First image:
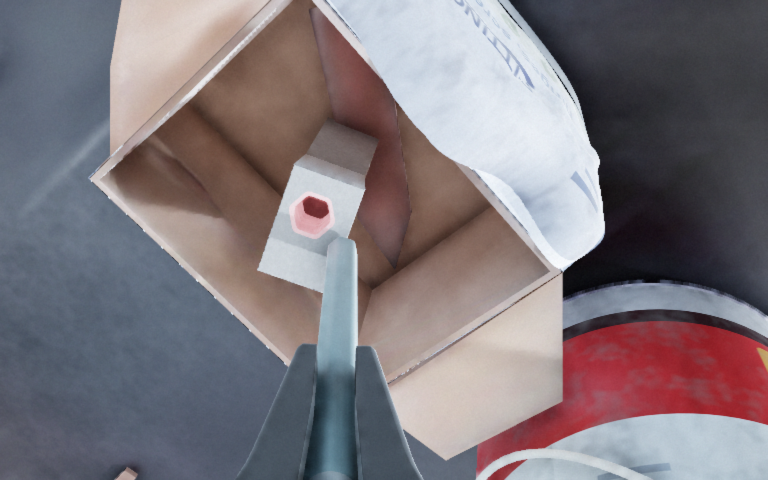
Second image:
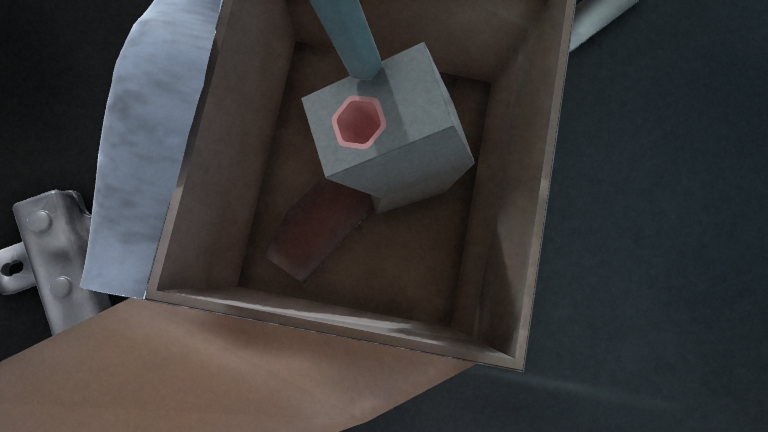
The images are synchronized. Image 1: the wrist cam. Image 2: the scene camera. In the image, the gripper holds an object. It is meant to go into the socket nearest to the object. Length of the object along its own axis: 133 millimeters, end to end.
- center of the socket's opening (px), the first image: [311, 215]
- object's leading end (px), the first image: [342, 250]
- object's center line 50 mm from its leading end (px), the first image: [339, 320]
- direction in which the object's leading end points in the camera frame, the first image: [-0.03, -0.31, 0.95]
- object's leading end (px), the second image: [364, 64]
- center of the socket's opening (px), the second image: [358, 122]
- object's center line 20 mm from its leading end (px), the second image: [341, 14]
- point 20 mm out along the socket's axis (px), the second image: [323, 95]
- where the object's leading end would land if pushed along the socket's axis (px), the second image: [367, 67]
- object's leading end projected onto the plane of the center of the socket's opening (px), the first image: [342, 248]
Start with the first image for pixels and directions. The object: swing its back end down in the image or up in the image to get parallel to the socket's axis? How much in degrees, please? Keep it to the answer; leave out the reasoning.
up, 8 degrees
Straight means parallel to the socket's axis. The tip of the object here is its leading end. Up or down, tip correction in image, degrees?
Down 8°
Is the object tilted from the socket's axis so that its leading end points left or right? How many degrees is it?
0 degrees
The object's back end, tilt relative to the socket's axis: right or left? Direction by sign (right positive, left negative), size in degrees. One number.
0
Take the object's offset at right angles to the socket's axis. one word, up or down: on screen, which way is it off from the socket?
down
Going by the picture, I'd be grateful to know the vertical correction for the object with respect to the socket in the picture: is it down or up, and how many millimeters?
Up, 9.9 mm
